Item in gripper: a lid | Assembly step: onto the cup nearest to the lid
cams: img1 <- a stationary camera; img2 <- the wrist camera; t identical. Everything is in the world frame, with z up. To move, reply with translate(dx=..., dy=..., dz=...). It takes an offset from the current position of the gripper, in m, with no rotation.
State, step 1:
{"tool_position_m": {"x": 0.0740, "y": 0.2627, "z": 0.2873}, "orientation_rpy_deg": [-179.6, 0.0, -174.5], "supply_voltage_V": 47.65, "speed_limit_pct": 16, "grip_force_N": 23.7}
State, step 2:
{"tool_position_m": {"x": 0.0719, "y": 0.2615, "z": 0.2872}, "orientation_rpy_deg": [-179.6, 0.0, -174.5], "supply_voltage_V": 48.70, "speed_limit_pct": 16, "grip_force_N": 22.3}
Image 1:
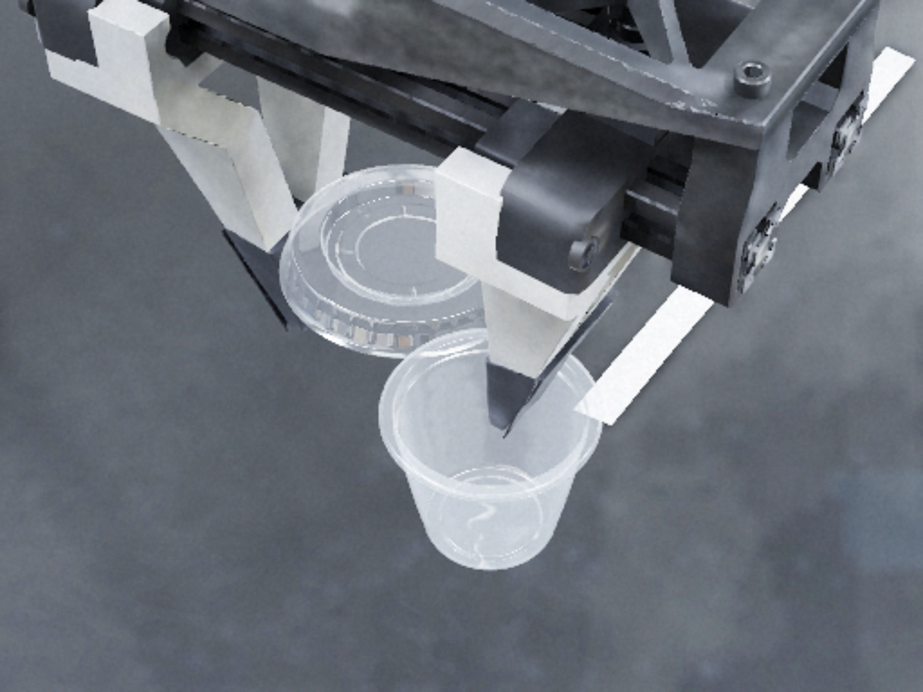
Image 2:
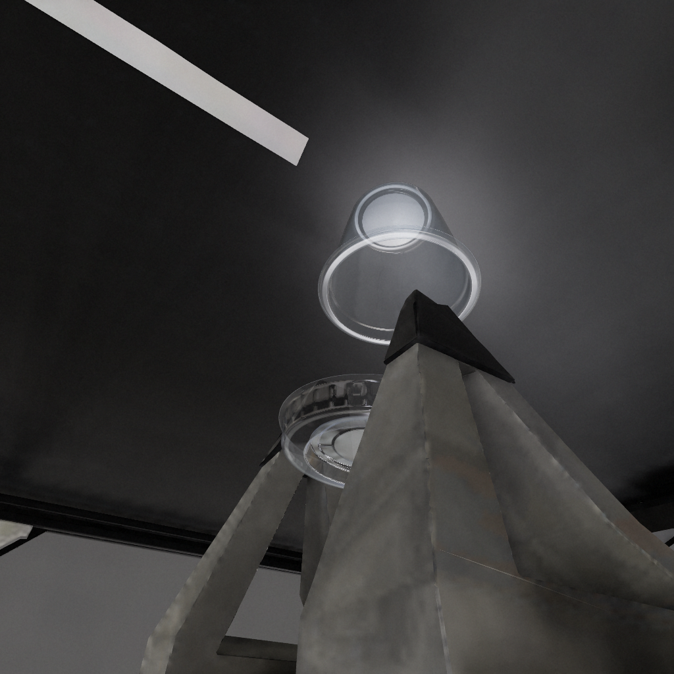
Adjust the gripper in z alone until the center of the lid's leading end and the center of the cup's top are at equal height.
translate(dx=0.0000, dy=0.0000, dz=-0.0319)
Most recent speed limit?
16%
